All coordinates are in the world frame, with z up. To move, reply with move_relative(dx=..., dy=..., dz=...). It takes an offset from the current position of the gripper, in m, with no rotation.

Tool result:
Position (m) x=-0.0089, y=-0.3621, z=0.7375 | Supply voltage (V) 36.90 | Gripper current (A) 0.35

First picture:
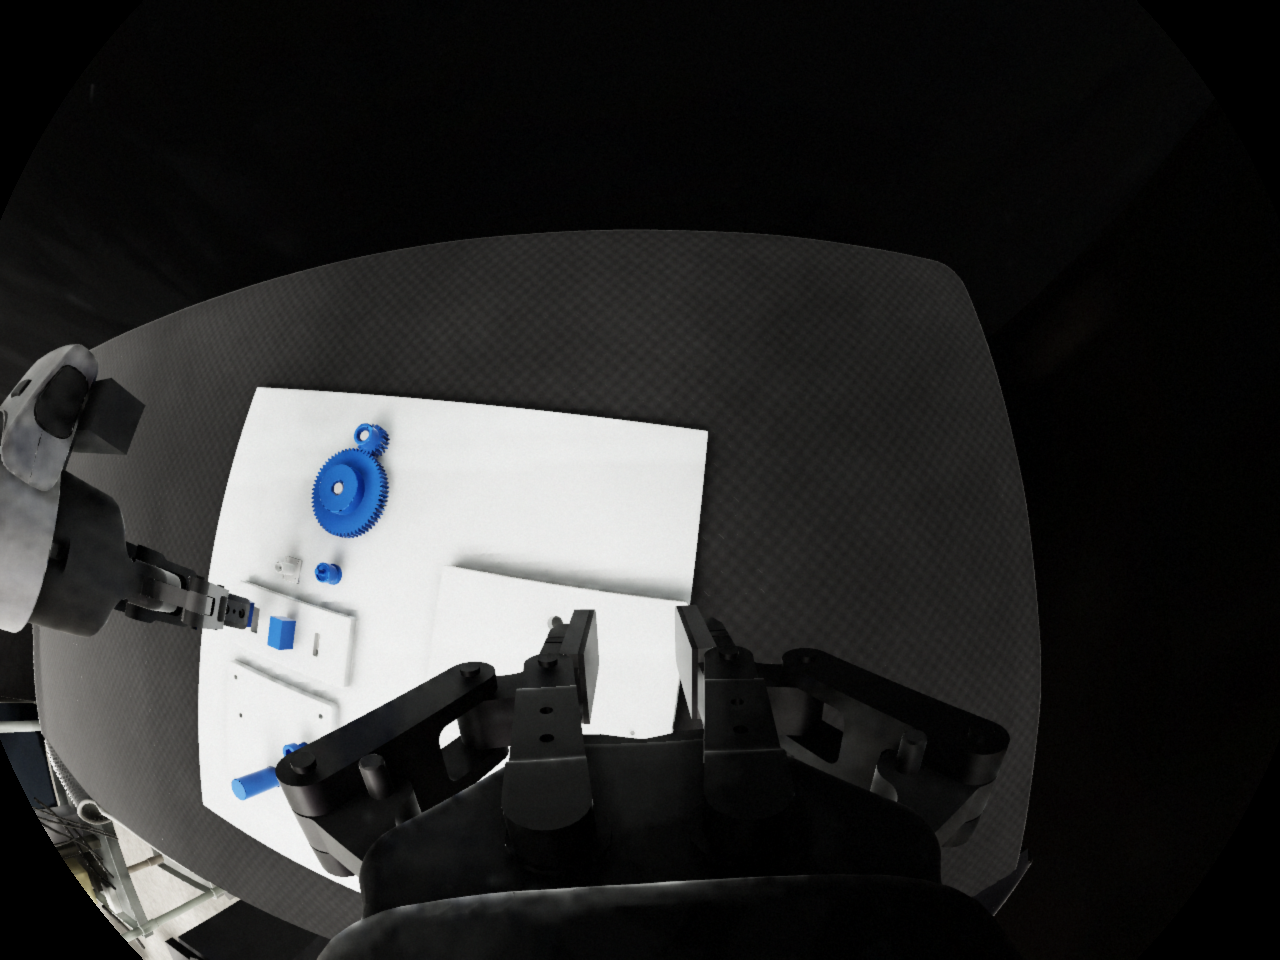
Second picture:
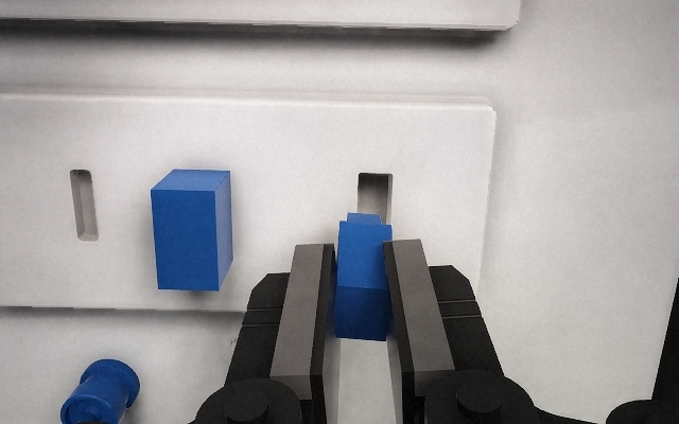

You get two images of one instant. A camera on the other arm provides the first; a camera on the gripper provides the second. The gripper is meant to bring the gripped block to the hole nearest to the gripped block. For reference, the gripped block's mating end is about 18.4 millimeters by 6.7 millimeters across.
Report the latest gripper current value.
0.35 A

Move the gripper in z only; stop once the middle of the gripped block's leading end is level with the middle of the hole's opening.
move_relative(dx=0.0000, dy=0.0000, dz=-0.0099)
